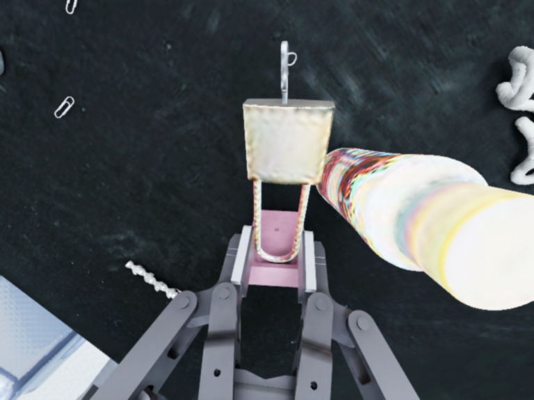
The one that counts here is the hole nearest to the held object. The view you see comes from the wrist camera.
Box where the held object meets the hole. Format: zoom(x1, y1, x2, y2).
zoom(230, 90, 480, 340)
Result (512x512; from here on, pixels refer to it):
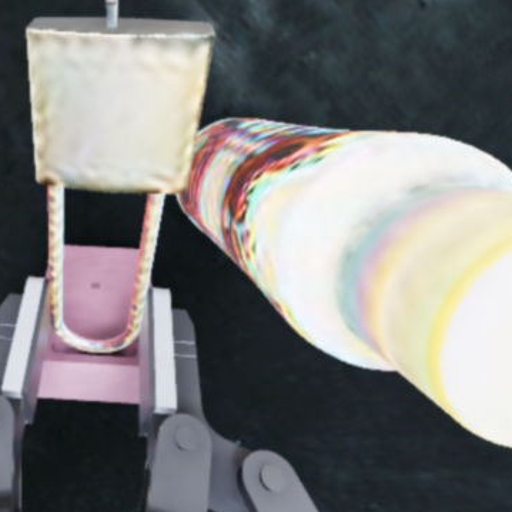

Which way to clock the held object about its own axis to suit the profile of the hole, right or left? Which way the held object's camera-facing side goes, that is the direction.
Right

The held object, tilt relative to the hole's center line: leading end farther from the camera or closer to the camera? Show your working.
If it were straight, the held object would be seen about 43° from end-on
It's seen about 37° from end-on
Its rear end leans 43 - 37 = 6° closer to the camera, so its leading end points farther from the camera
Final answer: Farther

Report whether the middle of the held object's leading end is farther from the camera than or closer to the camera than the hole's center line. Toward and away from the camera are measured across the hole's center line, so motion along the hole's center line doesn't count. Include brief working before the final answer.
Leading end at (93, 349), hole at (94, 349)
Gap along the axis ≈ 5.0 mm
Pushed straight in, it lands at (93, 359)
Its miss has a component of 10.5 px closer to the camera
Scale that way ≈ 2.13 px/mm
Offset = 10.5 / 2.13 = 4.9 mm
Final answer: Closer

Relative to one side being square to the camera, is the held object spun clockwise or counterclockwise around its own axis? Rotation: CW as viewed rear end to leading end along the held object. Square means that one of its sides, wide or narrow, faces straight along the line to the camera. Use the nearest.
Clockwise

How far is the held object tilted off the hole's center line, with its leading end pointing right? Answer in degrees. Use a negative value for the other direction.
1

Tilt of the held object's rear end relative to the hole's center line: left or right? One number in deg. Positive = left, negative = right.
1
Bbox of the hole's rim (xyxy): [50, 341, 137, 357]
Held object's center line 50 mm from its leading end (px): (97, 239)
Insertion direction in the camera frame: [-0.03, 0.86, 0.52]
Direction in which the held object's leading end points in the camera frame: [0.00, 0.79, 0.61]
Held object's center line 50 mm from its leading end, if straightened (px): (101, 227)
